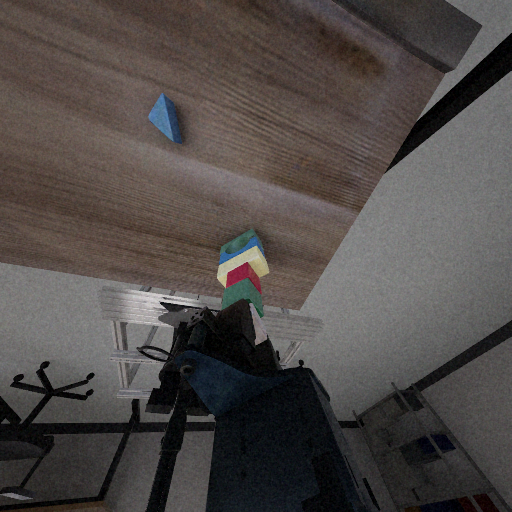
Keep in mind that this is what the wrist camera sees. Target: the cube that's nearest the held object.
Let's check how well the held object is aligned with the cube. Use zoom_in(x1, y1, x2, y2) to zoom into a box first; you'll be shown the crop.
zoom_in(190, 270, 290, 370)
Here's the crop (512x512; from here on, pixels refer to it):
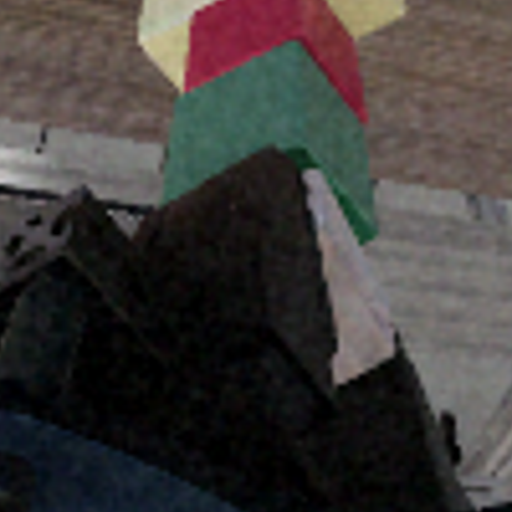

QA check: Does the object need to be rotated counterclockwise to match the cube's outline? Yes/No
Yes

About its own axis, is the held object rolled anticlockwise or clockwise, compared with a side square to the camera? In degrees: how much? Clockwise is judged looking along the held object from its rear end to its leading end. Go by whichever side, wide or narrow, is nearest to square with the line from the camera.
Anticlockwise, 24 degrees

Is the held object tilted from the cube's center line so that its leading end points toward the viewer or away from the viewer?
Away

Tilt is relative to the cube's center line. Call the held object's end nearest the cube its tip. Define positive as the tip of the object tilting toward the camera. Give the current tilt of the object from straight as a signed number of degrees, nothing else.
-14

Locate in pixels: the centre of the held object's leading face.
(272, 266)

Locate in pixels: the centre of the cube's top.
(272, 225)

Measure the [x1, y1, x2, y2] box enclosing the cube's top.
[153, 140, 384, 300]

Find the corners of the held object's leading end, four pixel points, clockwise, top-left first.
(150, 238), (318, 163), (387, 293), (229, 364)

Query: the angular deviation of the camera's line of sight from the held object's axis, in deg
38 degrees

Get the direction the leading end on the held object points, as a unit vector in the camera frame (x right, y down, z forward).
[-0.10, -0.28, 0.95]

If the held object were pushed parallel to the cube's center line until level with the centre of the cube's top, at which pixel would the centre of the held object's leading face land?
(271, 226)

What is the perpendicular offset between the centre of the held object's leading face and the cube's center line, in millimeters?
0 mm
